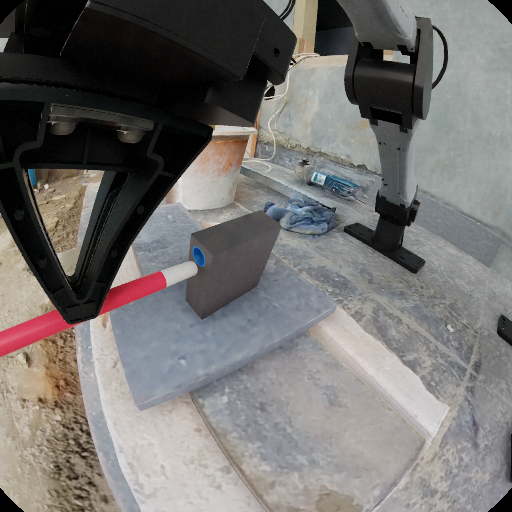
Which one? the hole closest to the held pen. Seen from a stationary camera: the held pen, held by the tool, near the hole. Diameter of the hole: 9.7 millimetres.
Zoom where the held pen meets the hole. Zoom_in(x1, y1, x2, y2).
zoom_in(140, 220, 240, 320)
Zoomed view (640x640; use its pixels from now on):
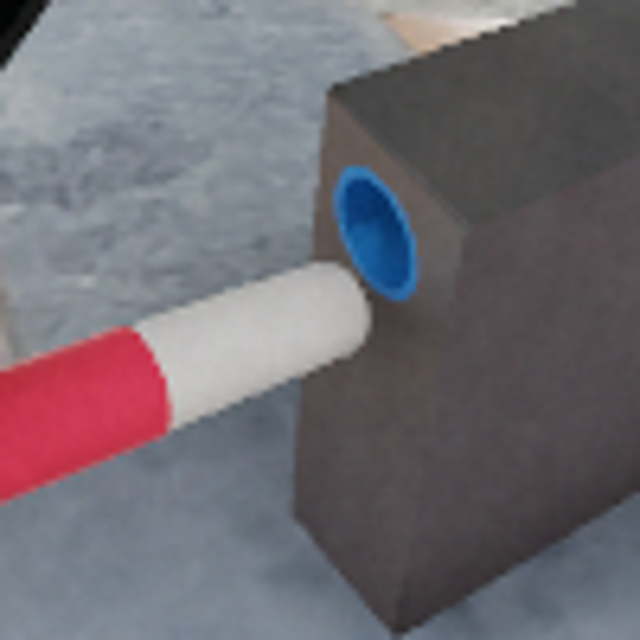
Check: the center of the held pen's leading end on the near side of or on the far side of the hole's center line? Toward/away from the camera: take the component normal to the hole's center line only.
far side
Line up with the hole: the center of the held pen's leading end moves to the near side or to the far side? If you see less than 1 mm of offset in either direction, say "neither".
near side
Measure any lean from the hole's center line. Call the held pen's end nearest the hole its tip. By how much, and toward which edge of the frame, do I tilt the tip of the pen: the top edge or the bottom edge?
3° toward the top edge
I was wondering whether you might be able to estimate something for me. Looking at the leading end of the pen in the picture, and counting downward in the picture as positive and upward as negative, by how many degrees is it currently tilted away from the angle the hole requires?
+3°
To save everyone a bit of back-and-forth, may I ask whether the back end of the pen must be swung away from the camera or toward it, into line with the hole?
Away
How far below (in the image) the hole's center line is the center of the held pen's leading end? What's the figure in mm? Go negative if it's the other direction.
+4.2
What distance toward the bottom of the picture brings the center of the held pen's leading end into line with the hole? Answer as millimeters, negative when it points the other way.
-4.2
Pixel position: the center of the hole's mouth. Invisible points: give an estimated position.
x=375, y=233
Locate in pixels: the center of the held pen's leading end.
x=344, y=303
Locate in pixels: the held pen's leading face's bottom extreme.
x=361, y=348
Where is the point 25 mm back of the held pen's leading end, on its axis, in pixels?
x=86, y=402
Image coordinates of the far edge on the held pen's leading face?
x=321, y=313
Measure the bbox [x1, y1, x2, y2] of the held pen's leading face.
[315, 257, 374, 348]
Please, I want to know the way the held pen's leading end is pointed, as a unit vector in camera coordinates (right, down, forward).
[0.61, -0.26, 0.75]
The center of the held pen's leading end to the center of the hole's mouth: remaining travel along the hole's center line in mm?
3.2 mm
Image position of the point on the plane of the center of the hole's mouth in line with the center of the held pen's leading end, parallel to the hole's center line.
x=375, y=289
